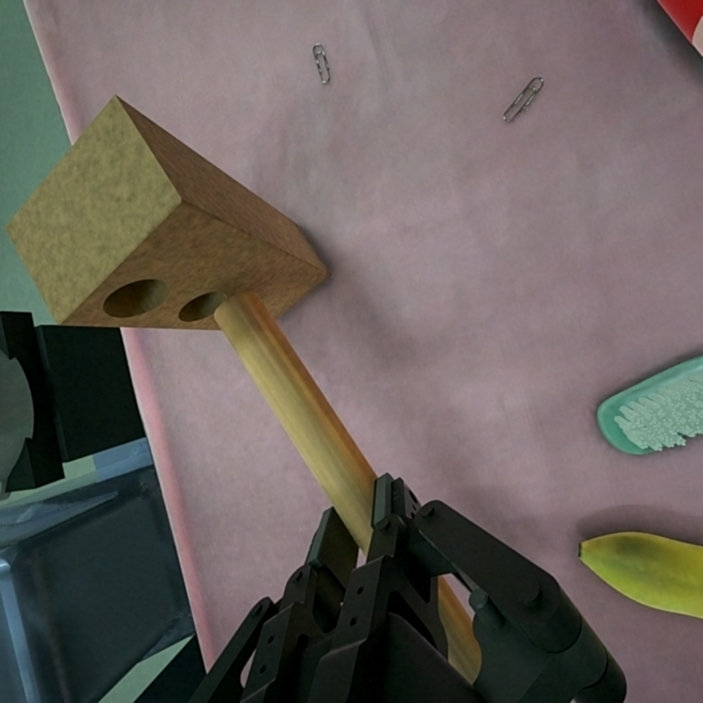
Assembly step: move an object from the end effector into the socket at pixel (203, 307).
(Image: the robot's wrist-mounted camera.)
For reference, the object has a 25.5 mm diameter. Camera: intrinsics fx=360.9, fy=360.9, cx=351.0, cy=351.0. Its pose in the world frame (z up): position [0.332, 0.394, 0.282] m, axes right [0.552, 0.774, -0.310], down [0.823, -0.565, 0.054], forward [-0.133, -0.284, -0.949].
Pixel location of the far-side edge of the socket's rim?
x=209, y=315
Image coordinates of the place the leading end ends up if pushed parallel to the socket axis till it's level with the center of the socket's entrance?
x=227, y=292
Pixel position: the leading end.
x=235, y=305
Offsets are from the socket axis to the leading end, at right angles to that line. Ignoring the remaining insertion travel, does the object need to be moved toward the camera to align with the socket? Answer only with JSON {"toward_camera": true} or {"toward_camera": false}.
{"toward_camera": false}
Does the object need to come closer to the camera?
No.
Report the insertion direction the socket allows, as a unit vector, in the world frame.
[-1.00, 0.00, 0.00]
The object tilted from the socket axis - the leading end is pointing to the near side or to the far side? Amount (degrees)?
Near side, 0.4°
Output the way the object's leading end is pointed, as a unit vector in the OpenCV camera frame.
[-0.56, -0.82, 0.12]
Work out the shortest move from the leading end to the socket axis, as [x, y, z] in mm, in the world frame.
[0.0, -13.8, 5.3]
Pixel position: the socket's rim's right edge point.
x=226, y=295
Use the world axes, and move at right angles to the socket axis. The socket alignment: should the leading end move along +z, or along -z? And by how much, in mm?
+z, 5.3 mm
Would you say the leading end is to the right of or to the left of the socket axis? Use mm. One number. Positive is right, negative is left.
14.5
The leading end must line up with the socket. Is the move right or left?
Left
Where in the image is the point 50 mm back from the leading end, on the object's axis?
x=286, y=383
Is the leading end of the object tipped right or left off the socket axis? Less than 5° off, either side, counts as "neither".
neither
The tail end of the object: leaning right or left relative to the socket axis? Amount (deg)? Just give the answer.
Right, 0.6°
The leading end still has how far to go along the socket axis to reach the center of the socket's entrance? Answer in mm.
8.5 mm
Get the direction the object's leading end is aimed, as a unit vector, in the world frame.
[-1.00, 0.00, 0.01]
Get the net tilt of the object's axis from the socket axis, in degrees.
0.7°
